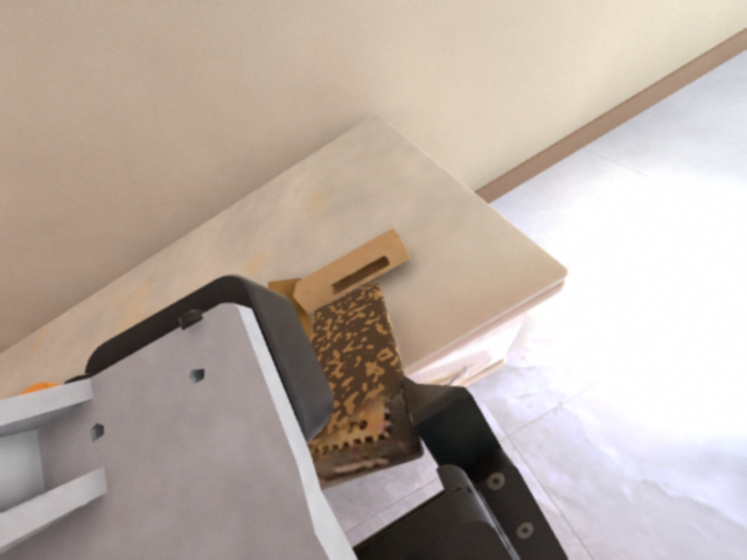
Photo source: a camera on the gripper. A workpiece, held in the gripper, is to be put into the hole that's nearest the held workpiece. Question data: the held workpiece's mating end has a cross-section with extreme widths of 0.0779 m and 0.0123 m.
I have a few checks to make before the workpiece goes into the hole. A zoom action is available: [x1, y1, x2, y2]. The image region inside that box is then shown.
[210, 200, 530, 520]
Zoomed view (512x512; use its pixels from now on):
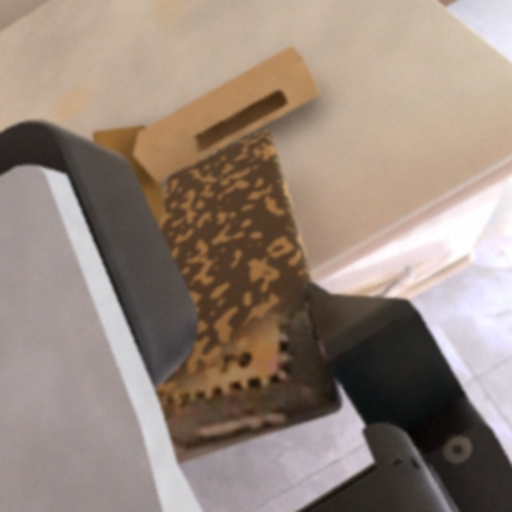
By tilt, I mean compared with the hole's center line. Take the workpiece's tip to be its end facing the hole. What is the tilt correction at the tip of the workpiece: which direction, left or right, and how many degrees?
Left, 4°
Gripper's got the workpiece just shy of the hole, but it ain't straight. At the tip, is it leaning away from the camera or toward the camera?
Toward
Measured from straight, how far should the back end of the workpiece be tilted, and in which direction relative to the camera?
6°, toward the camera
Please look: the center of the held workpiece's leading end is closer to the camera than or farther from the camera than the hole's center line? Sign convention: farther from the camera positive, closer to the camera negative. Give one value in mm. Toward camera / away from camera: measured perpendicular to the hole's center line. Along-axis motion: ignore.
9
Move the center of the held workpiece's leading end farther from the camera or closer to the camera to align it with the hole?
Closer
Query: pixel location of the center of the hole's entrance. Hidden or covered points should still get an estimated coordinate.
[237, 122]
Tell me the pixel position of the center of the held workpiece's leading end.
[219, 157]
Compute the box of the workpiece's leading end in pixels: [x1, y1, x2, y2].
[166, 127, 274, 185]
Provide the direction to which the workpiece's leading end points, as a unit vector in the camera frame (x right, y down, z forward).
[-0.12, -0.54, 0.83]
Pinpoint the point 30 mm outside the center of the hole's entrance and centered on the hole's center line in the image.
[242, 141]
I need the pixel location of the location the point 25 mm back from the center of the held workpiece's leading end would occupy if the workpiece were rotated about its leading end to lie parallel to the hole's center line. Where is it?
[222, 177]
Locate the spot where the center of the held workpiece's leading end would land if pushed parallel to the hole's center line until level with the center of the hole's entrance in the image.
[217, 136]
